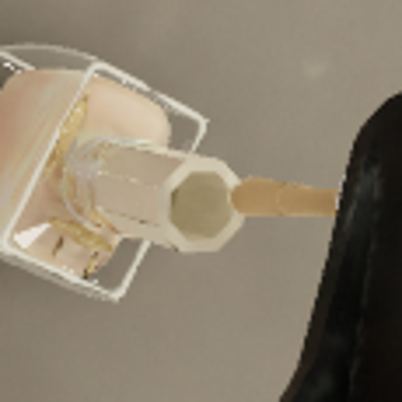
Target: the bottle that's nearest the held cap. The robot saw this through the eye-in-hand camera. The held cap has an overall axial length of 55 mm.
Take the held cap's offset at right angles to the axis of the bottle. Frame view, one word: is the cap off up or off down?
up
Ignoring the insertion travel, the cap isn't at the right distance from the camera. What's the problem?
It's too far from the camera.
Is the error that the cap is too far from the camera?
Yes
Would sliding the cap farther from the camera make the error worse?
Yes
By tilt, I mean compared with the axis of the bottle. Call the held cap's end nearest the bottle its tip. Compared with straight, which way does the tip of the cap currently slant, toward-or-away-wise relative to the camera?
Toward the camera
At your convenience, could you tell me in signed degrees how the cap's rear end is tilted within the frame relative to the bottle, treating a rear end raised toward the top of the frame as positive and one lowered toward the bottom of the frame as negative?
+6°
